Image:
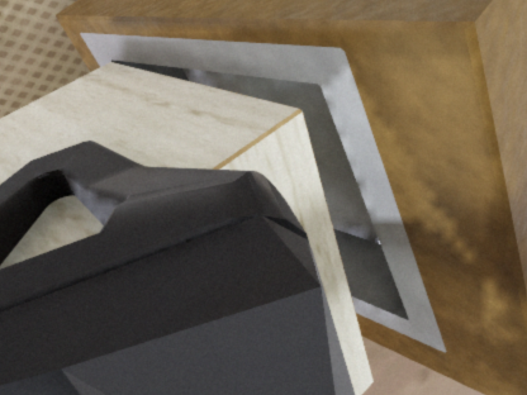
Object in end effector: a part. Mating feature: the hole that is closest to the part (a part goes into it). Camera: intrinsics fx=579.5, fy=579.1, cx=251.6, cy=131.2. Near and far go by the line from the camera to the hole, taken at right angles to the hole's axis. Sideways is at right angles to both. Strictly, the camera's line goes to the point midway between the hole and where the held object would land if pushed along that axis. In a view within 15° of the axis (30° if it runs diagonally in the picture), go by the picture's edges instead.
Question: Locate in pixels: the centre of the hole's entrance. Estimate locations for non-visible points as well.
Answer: (253, 184)
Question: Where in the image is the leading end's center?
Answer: (233, 209)
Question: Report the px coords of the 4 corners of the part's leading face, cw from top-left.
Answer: (111, 60), (303, 107), (375, 381), (196, 263)
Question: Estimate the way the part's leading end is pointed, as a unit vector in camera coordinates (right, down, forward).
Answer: [0.72, -0.49, 0.48]
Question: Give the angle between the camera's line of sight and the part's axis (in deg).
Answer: 66.9°
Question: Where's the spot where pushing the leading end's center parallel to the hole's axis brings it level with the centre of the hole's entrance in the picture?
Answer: (261, 179)
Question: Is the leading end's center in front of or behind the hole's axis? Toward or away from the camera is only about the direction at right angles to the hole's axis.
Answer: in front
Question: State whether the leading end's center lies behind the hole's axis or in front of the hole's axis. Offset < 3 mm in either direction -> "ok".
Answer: in front
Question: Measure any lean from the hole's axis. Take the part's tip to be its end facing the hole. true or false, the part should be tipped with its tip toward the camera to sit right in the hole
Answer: true
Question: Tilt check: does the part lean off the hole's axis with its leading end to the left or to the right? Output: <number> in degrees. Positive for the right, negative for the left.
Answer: 9.8
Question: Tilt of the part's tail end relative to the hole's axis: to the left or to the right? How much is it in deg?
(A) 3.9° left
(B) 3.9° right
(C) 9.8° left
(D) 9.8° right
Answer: C
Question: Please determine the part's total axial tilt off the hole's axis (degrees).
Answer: 9.9°
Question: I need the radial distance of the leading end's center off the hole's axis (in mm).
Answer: 6.5 mm
